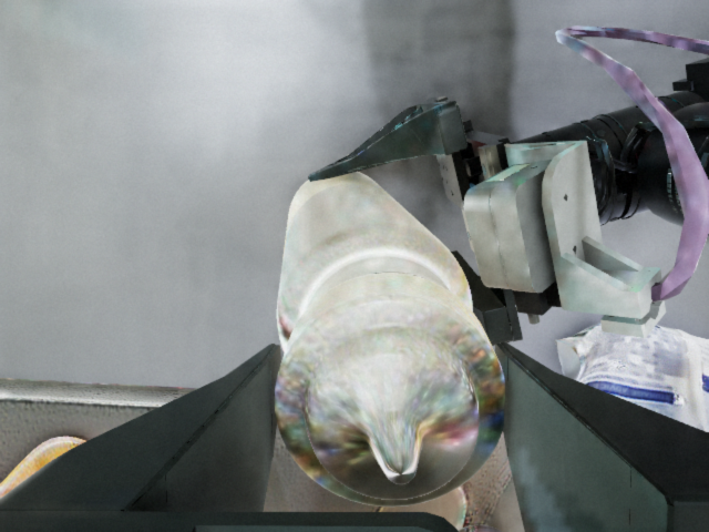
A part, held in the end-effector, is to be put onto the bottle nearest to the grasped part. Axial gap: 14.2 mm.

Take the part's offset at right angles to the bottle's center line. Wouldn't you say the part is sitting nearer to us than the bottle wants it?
Yes
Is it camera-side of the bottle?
Yes.
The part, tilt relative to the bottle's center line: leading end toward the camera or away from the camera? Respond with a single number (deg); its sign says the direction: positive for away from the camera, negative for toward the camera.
4
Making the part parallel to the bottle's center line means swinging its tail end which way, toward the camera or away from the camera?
away
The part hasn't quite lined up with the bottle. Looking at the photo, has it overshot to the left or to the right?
It has overshot to the left.
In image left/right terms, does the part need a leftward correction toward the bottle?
No
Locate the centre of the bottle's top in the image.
[388, 350]
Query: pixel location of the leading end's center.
[387, 371]
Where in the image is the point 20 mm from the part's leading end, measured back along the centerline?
[389, 407]
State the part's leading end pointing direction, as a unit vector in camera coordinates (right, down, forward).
[0.03, -0.25, 0.97]
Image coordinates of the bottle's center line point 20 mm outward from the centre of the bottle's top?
[399, 381]
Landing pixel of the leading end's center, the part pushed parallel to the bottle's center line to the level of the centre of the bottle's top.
[380, 350]
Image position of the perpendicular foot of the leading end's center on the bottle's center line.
[395, 371]
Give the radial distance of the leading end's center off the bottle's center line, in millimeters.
2.4
